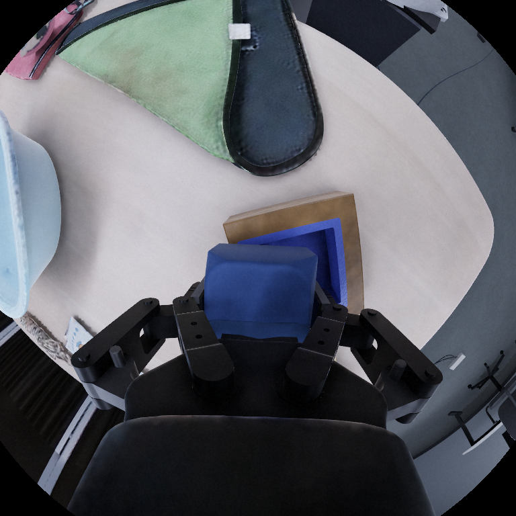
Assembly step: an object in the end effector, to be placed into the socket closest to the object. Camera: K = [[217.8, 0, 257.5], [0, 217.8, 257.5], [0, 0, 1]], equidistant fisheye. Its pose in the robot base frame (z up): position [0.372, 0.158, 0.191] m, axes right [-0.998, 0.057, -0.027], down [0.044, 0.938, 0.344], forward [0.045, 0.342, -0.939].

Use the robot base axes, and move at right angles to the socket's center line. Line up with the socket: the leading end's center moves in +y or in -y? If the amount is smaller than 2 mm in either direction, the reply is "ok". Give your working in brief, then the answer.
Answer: Move right ≈ 30.6 mm, along [-0.99, -0.12, 0.00]
Move away from the camera ≈ 0.1 mm, along [-0.12, 0.99, 0.00]
y: 30.6 × -0.12 + 0.1 × 0.99 = -3.6 mm
Answer: -y
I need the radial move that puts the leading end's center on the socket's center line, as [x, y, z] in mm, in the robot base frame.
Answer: [-30.4, -3.5, 0.0]
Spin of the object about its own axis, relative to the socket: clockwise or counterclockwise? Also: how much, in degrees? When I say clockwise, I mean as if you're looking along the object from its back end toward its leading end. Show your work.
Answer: Across its leading end, its midline runs from [218, 286] to [303, 290]
Matched to the socket, that would run from [220, 298] to [302, 278]
So it's rolled about 17° clockwise
Answer: clockwise, 17°
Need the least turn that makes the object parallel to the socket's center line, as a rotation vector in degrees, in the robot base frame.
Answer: [-8, 1, 0]
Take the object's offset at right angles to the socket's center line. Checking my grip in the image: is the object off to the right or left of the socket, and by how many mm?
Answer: Left, 30.6 mm
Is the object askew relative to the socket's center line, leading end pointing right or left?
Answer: left
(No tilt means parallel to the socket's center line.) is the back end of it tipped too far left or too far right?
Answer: right
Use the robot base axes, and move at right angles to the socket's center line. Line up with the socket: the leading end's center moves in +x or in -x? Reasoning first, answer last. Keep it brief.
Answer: Move right ≈ 30.6 mm, along [-0.99, -0.12, 0.00]
Move away from the camera ≈ 0.1 mm, along [-0.12, 0.99, 0.00]
x: 30.6 × -0.99 + 0.1 × -0.12 = -30.3 mm
Answer: -x
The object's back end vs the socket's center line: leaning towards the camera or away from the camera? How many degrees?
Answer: towards, 8°
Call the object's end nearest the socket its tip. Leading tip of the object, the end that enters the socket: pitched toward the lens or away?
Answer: Away
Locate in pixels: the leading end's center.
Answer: [260, 288]
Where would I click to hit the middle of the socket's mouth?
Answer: [299, 278]
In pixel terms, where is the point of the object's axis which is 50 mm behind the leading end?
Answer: [260, 319]
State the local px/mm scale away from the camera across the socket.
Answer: 1.1
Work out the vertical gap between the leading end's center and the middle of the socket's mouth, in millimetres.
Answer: 8.0 mm
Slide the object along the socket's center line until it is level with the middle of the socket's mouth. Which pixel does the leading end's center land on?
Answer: [260, 283]
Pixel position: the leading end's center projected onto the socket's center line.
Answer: [301, 282]
